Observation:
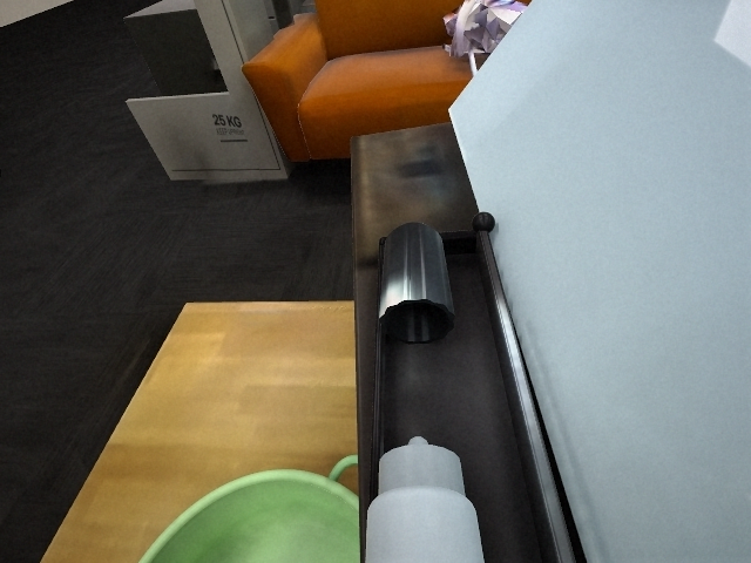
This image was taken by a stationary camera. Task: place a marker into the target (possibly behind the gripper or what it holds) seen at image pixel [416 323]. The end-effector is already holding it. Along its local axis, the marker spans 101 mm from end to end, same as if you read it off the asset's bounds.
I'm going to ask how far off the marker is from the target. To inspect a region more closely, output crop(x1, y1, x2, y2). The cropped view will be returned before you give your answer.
crop(240, 123, 680, 563)
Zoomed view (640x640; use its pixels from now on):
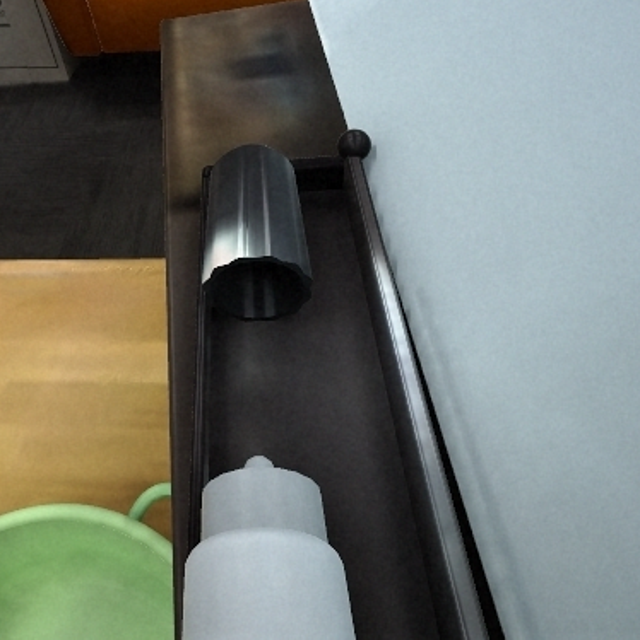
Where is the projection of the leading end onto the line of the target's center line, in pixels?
(265, 466)
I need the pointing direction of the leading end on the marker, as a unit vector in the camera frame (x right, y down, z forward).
[0.03, -0.63, 0.77]
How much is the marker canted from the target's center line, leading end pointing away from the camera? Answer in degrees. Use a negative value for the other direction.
7.4
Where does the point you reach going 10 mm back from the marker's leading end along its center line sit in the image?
(263, 540)
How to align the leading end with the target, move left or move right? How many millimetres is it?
0.8 mm right
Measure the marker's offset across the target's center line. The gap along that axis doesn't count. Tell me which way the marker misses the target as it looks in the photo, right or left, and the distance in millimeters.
Left, 0.8 millimeters
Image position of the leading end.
(258, 458)
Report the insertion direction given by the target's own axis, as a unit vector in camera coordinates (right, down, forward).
[0.04, -0.73, 0.68]
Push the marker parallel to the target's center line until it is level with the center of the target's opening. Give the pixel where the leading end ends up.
(251, 280)
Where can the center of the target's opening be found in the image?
(257, 291)
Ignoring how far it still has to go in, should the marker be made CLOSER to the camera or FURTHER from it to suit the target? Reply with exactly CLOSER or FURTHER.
FURTHER
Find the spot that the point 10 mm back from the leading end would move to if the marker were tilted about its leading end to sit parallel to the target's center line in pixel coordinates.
(261, 544)
